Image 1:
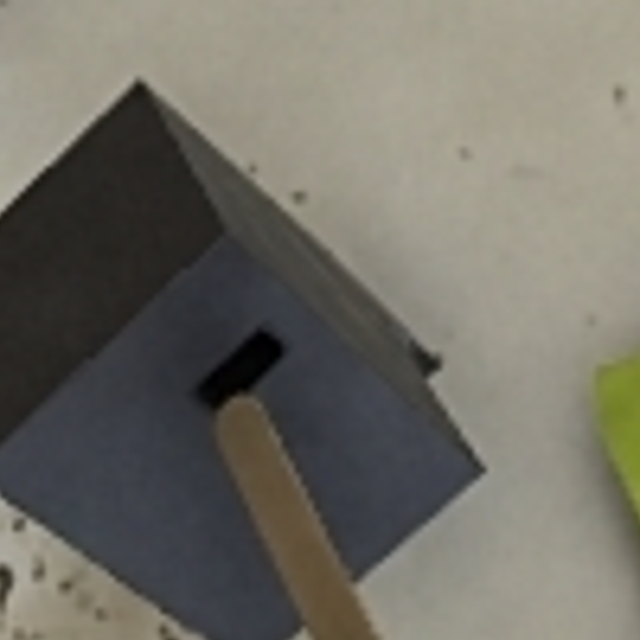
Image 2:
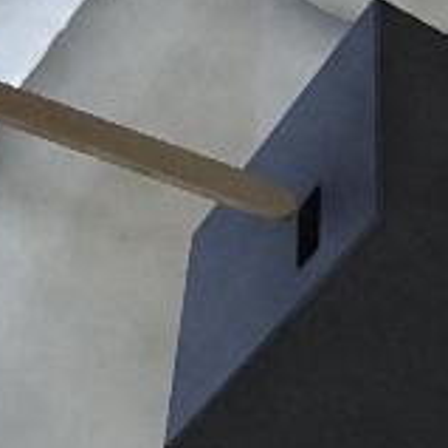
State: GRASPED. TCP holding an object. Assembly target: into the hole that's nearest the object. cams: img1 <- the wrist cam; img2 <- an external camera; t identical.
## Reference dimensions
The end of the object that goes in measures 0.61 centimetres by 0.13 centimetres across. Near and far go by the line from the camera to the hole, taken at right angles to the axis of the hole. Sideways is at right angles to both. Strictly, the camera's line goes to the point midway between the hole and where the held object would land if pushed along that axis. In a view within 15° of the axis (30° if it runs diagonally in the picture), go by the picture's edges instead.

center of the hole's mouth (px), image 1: (241, 371)
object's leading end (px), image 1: (229, 405)
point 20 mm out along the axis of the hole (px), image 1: (304, 490)
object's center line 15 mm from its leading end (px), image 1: (282, 513)
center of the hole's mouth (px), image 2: (308, 227)
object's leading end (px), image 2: (293, 208)
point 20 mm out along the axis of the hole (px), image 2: (127, 144)
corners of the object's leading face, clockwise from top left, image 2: (296, 189), (293, 219), (289, 227), (292, 198)
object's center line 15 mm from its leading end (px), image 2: (154, 157)
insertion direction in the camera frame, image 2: [0.85, 0.37, 0.38]
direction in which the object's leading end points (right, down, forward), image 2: [0.92, 0.32, 0.22]
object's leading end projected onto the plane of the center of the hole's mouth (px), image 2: (303, 213)
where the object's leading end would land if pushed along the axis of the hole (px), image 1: (226, 398)

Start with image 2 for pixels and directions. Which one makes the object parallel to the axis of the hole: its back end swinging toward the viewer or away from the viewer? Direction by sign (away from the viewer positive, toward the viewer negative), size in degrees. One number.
-9

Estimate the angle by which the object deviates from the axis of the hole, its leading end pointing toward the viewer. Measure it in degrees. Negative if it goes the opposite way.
+9

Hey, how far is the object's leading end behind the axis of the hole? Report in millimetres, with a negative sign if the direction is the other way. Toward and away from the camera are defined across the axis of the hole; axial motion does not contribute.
+3.0

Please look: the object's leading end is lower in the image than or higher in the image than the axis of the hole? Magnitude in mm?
1.1 mm higher

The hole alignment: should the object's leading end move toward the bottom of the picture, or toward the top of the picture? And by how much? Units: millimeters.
1.1 mm down

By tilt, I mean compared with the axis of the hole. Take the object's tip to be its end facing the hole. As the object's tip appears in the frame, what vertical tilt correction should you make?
Tip tilted down

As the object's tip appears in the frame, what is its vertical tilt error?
Tip tilted up

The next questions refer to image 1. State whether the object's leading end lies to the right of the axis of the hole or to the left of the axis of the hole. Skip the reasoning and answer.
left

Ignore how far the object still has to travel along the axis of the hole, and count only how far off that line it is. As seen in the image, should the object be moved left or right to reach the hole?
Right

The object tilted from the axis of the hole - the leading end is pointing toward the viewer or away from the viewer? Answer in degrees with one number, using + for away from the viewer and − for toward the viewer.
-10

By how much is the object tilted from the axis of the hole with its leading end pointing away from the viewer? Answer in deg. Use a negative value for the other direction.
-10
